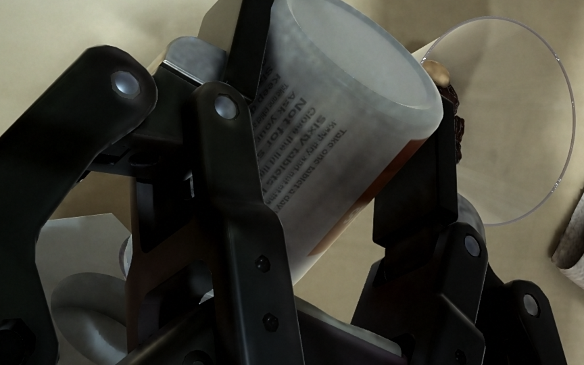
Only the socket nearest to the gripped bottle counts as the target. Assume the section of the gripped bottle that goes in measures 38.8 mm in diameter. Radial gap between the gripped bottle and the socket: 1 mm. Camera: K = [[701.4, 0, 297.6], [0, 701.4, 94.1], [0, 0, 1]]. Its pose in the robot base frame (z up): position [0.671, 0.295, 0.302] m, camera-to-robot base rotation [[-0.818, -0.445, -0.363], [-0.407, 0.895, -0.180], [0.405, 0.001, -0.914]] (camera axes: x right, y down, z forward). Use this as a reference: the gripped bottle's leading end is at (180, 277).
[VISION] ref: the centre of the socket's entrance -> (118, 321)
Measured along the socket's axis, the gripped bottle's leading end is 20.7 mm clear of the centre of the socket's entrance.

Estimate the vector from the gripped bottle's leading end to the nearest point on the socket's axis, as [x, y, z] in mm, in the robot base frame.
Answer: [8.2, -0.3, -0.6]

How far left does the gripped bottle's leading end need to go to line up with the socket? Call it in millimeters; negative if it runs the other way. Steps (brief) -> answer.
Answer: Leading end at (180, 277), socket at (118, 321)
Gap along the axis ≈ 20.7 mm
Pushed straight in, it lands at (144, 332)
Its miss has a component of 27.4 px right
Scale that way ≈ 3.48 px/mm
Offset = 27.4 / 3.48 = 7.9 mm
=> 7.9

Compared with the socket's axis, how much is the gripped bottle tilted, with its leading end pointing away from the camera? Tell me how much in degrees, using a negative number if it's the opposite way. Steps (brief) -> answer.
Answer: If it were straight, the gripped bottle would be seen about 61° from end-on
It's seen about 49° from end-on
Its rear end leans 61 - 49 = 12° closer to the camera, so its leading end points farther from the camera
=> 12

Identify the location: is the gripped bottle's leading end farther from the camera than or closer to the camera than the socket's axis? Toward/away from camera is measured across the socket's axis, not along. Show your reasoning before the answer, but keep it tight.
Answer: Leading end at (180, 277), socket at (118, 321)
Gap along the axis ≈ 20.7 mm
Pushed straight in, it lands at (144, 332)
Its miss has a component of 4.8 px farther from the camera
Scale that way ≈ 2.09 px/mm
Offset = 4.8 / 2.09 = 2.3 mm
=> Farther

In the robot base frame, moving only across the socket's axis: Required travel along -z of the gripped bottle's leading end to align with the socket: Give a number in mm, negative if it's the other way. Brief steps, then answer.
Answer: Move right ≈ -7.9 mm, along [-0.94, 0.14, 0.32]
Move farther from the camera ≈ -2.3 mm, along [-0.35, -0.38, -0.86]
z: -7.9 × 0.32 + -2.3 × -0.86 = -0.6 mm
=> 0.6
